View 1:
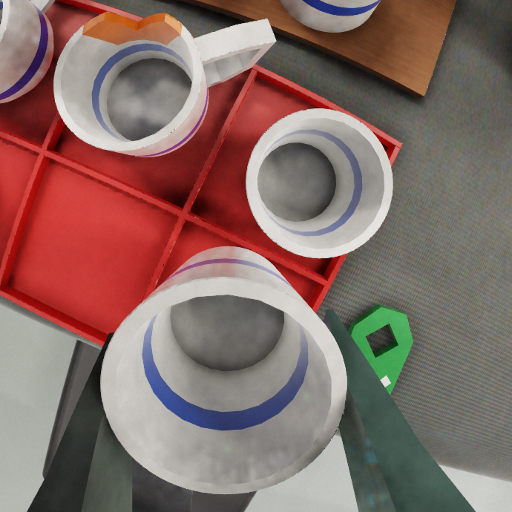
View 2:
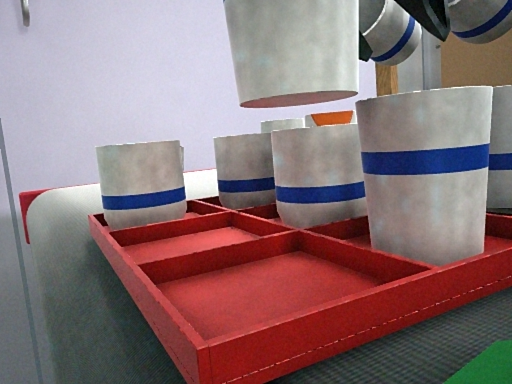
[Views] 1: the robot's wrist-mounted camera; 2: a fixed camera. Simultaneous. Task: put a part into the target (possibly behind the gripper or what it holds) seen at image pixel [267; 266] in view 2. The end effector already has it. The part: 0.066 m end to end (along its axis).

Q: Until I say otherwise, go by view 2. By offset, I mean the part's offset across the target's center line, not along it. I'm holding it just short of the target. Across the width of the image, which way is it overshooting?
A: To the right.
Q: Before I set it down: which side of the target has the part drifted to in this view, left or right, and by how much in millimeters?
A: Right, 15 millimeters
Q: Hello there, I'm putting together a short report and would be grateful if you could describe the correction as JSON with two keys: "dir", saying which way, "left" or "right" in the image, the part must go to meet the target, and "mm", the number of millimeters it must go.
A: {"dir": "left", "mm": 15}
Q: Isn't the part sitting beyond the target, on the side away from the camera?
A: Yes
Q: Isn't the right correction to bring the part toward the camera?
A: Yes
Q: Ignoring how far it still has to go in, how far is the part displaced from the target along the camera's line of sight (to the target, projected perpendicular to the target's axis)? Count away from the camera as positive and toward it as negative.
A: +18 mm
